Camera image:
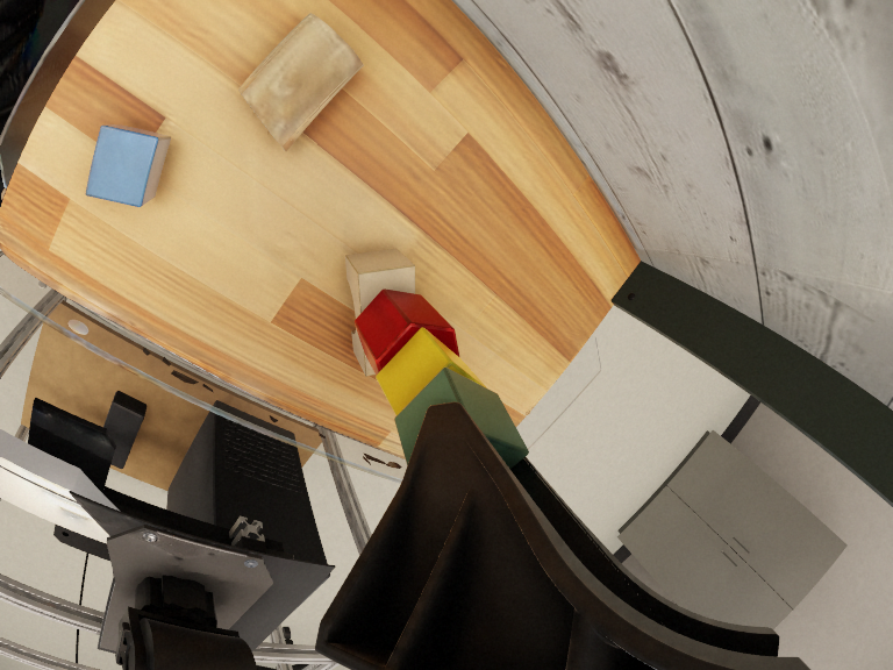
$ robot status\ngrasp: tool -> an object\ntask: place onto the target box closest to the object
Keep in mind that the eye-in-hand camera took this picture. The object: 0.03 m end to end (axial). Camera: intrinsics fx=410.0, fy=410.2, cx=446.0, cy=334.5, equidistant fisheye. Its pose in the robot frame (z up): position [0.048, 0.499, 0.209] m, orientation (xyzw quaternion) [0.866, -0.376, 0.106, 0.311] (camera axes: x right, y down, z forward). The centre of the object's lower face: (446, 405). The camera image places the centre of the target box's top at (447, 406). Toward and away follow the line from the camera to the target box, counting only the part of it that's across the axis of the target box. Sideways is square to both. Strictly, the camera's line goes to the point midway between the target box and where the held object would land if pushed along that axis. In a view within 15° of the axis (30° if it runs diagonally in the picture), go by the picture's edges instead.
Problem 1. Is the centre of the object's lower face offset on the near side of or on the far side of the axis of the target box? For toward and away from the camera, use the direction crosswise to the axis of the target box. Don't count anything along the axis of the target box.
near side
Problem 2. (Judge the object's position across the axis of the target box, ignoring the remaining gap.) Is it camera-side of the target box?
Yes.
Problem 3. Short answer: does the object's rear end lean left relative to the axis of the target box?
yes
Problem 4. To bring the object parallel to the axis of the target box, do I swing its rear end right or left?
right
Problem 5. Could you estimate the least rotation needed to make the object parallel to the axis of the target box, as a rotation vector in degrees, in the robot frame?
[0, 10, 0]
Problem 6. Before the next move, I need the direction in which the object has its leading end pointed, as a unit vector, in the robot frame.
[0.18, 0.01, -0.98]
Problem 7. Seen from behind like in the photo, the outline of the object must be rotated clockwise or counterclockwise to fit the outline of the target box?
clockwise
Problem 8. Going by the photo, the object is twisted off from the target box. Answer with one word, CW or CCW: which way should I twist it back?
CW
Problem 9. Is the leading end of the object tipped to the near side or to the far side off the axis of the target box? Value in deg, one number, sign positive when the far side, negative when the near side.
-3
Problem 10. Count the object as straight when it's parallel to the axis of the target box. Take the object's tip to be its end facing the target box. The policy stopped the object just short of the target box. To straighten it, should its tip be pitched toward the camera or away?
Its tip should be pitched away from the camera.
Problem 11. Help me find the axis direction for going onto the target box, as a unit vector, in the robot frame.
[0.00, 0.00, -1.00]
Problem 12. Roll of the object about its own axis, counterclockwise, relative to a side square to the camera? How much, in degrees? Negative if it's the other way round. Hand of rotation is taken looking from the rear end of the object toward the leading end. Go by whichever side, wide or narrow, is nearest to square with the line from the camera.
+32
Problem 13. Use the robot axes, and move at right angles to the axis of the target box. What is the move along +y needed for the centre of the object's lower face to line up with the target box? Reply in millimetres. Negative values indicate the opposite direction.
-5.3
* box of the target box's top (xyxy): [397, 361, 493, 444]
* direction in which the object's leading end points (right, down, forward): [-0.29, -0.58, 0.76]
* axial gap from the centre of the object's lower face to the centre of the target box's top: 4.5 mm
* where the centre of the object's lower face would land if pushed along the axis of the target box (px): (441, 398)
